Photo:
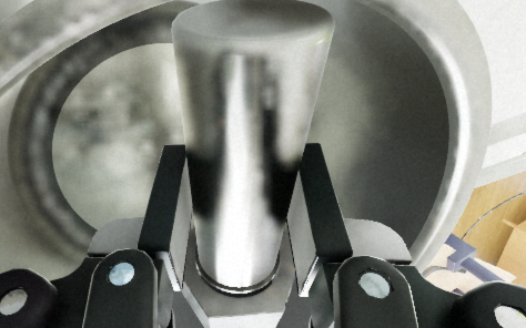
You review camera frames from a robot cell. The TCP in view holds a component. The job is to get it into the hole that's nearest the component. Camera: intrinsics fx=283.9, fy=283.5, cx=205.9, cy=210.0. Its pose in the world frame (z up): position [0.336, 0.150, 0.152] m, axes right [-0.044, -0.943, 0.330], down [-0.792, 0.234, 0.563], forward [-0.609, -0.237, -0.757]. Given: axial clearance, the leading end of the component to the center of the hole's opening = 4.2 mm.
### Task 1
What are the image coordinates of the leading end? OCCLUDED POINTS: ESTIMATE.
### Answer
[236, 254]
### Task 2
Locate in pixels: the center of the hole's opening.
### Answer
[237, 256]
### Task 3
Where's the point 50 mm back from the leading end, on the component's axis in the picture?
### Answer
[242, 152]
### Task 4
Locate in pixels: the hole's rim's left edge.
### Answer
[195, 252]
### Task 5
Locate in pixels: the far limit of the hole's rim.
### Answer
[239, 221]
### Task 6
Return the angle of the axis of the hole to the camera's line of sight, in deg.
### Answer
27°
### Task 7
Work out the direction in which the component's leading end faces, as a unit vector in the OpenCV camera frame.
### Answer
[0.05, 0.67, 0.74]
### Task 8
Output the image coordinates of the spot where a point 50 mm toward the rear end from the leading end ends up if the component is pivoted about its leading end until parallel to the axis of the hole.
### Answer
[242, 166]
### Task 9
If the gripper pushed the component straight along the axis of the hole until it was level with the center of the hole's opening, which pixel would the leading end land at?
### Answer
[236, 259]
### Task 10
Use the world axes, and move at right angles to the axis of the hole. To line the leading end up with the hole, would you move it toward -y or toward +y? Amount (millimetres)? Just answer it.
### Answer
-y, 0.9 mm
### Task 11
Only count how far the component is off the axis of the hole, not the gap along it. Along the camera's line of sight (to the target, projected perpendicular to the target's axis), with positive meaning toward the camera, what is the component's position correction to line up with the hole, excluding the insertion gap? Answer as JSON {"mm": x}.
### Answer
{"mm": -1.5}
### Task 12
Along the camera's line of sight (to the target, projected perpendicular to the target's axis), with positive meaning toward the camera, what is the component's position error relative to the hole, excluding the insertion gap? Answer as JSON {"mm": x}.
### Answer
{"mm": 1.5}
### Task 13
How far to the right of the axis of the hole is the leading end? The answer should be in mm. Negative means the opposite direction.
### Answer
-0.3
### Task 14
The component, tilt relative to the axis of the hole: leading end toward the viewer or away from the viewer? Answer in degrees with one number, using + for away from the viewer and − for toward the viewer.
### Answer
-6
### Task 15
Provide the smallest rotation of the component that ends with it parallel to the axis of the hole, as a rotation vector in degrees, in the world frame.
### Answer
[0, -6, 3]
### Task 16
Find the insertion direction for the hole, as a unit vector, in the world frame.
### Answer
[-0.96, -0.11, -0.26]
